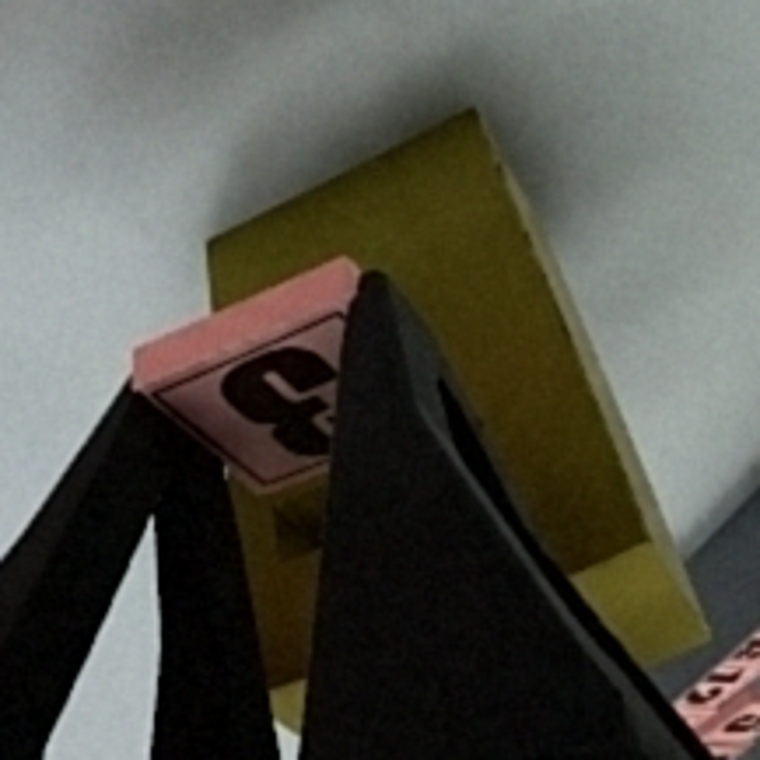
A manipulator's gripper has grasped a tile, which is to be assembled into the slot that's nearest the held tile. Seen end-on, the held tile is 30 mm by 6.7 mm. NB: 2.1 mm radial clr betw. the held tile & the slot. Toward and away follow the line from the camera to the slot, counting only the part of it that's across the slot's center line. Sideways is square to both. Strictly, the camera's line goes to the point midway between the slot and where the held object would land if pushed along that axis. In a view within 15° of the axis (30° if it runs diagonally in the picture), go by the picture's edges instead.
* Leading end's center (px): (355, 439)
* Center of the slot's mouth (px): (380, 492)
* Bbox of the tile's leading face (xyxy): [256, 376, 462, 497]
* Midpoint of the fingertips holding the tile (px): (278, 348)
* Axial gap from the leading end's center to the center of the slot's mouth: 17 mm
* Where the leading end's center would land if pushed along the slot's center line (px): (406, 497)
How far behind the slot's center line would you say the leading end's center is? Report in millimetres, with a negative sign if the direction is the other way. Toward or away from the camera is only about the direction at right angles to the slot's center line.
-4
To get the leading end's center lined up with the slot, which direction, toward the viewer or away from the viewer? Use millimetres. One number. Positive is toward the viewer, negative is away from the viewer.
-4
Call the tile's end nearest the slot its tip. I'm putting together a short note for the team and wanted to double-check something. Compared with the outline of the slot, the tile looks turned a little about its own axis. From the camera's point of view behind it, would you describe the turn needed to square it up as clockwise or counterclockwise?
Counterclockwise
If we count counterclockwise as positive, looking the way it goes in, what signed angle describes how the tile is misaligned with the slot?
-3.7°
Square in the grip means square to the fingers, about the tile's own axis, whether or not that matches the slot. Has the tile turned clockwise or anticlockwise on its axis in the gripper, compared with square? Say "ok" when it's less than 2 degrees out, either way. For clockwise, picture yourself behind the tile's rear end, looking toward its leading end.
ok
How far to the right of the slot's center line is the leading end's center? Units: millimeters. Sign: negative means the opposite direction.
2
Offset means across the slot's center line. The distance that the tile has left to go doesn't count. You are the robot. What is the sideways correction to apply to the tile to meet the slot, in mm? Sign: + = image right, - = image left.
-2 mm
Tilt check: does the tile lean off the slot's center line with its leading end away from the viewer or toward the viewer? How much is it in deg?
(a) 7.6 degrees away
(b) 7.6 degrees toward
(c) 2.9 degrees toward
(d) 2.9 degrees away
d
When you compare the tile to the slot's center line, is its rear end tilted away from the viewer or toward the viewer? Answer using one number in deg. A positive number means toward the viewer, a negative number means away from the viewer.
2.9
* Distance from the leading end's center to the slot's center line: 5 mm
